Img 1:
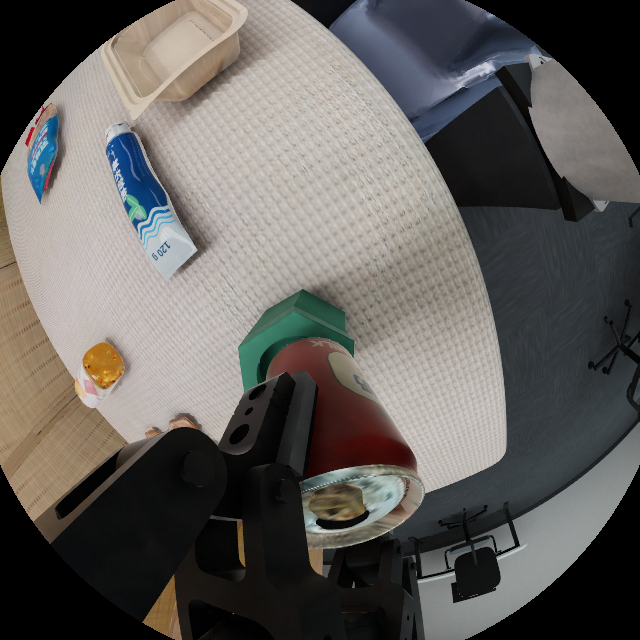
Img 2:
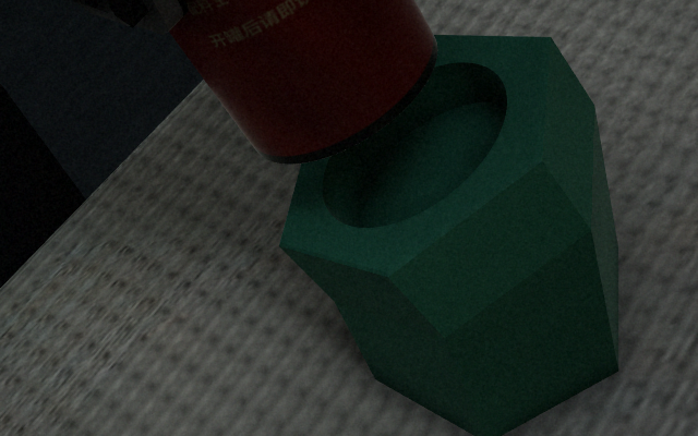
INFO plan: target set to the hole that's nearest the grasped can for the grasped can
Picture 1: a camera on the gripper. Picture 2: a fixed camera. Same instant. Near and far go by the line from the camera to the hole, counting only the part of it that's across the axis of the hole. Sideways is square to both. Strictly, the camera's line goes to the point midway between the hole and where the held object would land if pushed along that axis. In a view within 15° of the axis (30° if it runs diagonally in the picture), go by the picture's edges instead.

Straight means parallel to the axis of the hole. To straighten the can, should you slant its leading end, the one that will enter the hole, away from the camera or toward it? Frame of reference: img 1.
away
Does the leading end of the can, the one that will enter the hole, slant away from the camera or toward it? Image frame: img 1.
toward
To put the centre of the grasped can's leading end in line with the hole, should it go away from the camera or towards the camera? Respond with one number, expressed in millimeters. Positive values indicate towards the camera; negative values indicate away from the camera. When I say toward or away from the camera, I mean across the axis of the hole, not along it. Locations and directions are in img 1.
-4.9
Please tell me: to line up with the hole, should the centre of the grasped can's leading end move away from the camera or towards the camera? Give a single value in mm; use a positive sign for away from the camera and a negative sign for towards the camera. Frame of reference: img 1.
+4.9
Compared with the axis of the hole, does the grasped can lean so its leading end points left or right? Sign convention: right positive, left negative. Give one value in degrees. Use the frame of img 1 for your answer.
-0.8
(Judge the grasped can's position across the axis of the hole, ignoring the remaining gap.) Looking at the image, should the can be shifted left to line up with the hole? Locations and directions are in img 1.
Yes
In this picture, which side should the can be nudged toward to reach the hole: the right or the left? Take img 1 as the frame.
It should be nudged toward the left.
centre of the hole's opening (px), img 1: (298, 376)
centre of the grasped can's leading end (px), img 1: (312, 379)
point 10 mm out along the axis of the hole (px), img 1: (298, 382)
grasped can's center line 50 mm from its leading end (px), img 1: (326, 439)
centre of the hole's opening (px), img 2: (410, 141)
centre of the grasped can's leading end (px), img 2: (343, 91)
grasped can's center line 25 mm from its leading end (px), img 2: (292, 12)
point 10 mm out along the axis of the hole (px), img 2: (389, 115)
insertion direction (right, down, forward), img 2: [0.56, 0.61, 0.56]
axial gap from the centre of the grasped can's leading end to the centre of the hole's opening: 18.9 mm
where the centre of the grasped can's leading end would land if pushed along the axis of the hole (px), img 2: (384, 141)
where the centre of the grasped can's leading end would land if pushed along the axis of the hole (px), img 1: (309, 367)
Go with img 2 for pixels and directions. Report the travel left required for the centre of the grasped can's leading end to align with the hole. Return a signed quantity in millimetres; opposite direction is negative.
-5.1
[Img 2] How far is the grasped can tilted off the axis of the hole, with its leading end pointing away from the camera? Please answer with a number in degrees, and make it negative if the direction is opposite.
-1.0
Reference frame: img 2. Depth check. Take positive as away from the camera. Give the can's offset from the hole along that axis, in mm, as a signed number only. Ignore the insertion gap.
+8.2
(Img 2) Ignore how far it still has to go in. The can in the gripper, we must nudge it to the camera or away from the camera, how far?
To the camera, 8.2 mm.
